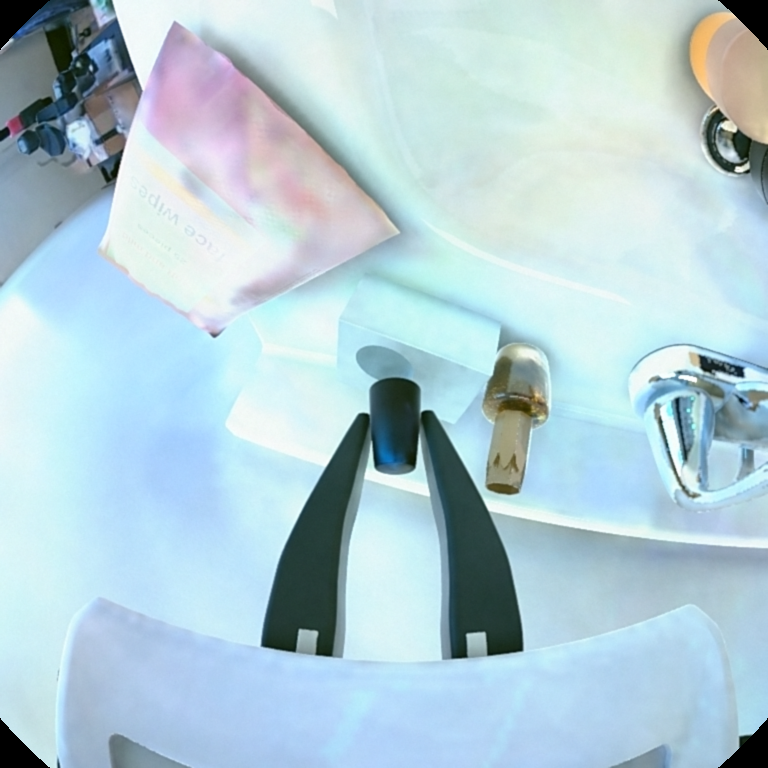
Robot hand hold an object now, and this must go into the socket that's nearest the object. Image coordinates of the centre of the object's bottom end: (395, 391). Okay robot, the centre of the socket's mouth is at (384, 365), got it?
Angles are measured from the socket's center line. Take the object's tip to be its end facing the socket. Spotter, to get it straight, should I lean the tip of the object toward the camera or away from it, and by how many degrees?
Toward the camera, 4°
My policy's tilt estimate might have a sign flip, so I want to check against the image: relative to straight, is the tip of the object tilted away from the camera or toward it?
The tip is tilted away from the camera.
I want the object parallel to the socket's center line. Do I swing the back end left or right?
left
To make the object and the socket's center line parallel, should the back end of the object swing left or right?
left
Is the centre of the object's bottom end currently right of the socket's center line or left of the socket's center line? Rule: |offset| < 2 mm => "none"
right
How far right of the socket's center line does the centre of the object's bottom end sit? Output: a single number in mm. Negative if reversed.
+9
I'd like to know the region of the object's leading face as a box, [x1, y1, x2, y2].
[368, 376, 421, 404]
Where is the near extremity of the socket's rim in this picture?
(390, 348)
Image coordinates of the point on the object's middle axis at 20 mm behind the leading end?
(395, 432)
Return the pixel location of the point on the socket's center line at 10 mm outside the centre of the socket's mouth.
(376, 383)
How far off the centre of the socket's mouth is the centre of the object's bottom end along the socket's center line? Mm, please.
10 mm
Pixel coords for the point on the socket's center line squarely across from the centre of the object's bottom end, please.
(376, 383)
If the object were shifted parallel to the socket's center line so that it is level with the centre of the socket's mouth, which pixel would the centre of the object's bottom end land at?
(401, 373)
